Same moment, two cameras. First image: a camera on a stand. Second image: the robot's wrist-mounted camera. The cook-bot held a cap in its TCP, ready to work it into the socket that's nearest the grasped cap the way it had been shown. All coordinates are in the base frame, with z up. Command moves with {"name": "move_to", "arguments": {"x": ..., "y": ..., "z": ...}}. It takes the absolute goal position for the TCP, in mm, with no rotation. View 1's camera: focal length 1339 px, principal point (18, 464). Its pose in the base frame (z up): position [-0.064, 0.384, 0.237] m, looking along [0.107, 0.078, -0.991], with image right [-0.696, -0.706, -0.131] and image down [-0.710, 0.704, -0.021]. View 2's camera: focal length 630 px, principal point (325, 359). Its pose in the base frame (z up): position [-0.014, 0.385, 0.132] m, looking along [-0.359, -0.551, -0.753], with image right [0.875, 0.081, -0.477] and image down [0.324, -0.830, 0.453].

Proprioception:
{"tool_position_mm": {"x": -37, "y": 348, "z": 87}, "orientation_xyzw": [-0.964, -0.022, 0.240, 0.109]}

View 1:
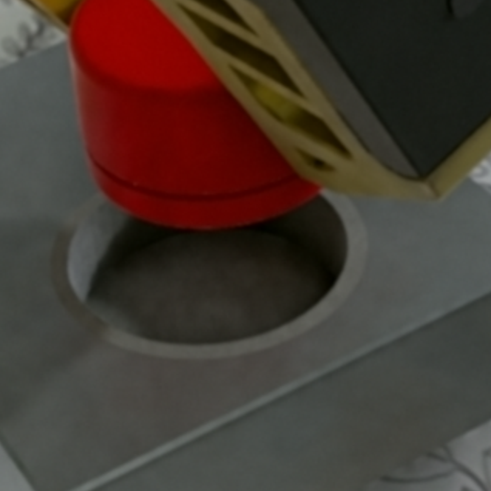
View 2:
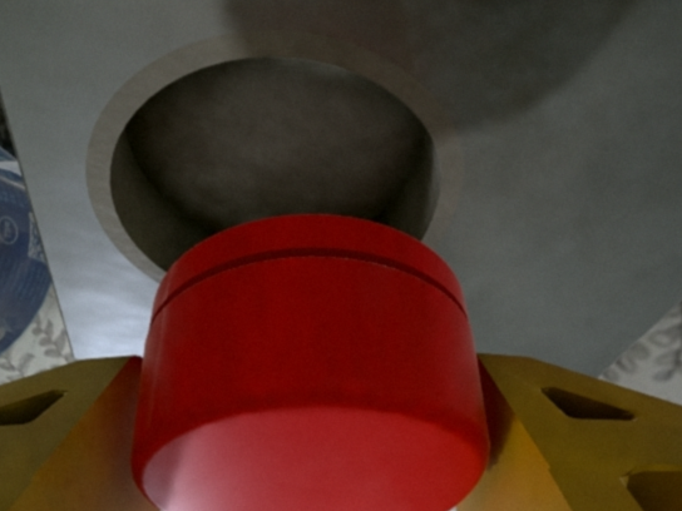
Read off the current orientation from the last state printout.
[-0.964, -0.022, 0.240, 0.109]
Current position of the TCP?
{"x": -37, "y": 348, "z": 87}
